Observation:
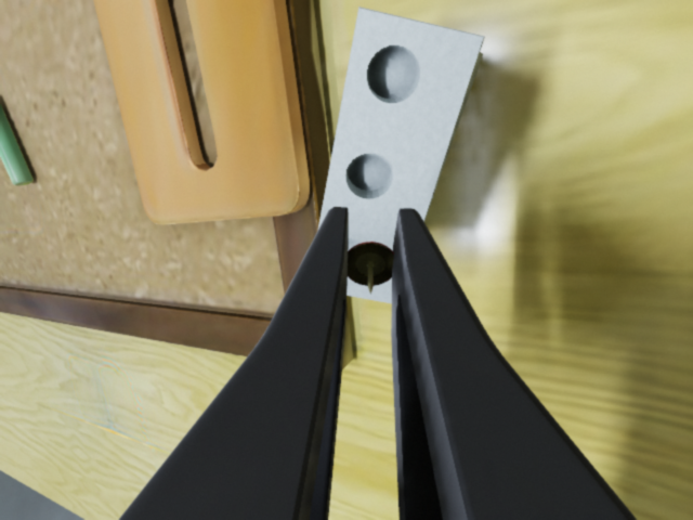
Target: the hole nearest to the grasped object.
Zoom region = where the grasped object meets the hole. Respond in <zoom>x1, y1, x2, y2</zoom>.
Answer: <zoom>240, 120, 450, 330</zoom>
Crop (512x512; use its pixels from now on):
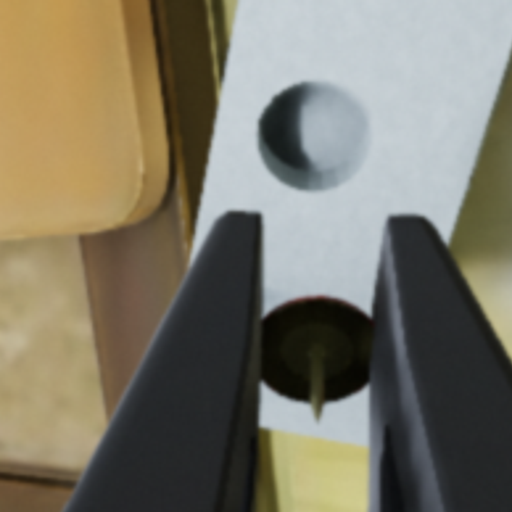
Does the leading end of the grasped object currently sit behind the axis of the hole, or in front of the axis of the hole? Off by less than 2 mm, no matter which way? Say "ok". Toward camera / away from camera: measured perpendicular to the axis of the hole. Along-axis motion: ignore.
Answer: behind
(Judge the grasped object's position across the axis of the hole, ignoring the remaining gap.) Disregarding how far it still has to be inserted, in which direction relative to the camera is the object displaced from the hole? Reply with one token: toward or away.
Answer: away
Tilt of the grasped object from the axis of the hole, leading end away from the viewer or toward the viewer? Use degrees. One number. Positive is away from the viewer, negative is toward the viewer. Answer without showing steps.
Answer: -8
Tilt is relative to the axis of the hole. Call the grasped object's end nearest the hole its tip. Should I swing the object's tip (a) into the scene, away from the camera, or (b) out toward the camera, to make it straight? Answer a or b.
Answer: a
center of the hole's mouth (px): (314, 137)
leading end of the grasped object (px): (316, 335)
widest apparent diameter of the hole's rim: 115 px
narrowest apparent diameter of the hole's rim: 110 px
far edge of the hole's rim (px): (316, 191)
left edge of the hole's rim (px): (256, 140)
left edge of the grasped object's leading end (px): (255, 337)
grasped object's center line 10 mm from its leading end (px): (317, 415)
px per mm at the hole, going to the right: 9.1
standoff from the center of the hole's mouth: 34 mm
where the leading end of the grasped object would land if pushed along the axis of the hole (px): (311, 187)
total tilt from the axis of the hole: 8°
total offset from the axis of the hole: 6 mm
